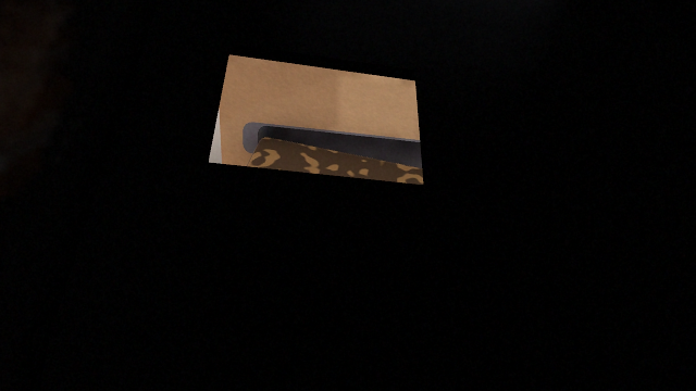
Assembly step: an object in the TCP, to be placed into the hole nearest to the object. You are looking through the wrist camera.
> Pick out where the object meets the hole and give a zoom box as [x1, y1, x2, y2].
[180, 0, 560, 380]
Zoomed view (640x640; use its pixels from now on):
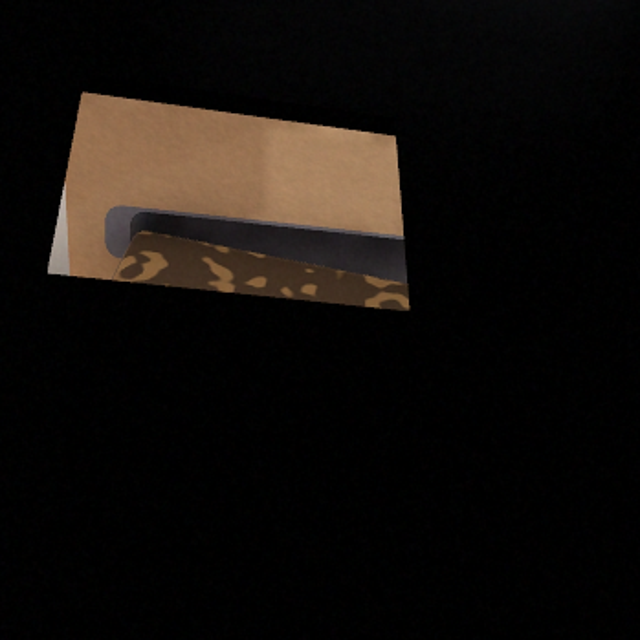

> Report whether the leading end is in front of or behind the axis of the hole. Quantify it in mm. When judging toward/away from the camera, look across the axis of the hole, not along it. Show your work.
Leading end at [289, 273], hole at [289, 250]
Gap along the axis ≈ 7.3 mm
Pushed straight in, it lands at [288, 256]
Its miss has a component of 6.3 px away from the viewer
Scale that way ≈ 3.25 px/mm
Offset = 6.3 / 3.25 = 1.9 mm
Final answer: 1.9 mm behind

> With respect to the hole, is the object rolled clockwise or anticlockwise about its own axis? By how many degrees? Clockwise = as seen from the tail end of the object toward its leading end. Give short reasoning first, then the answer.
Across its leading end, its midline runs from [138, 242] to [441, 305]
Matched to the hole, that would run from [138, 243] to [441, 304]
So it's rolled about 0°
Final answer: 0°
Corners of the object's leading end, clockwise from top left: [139, 225], [447, 288], [435, 321], [138, 260]
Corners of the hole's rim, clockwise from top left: [130, 209], [449, 244], [434, 287], [129, 256]
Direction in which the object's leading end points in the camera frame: [0.15, -0.65, 0.75]
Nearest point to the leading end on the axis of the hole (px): [289, 267]
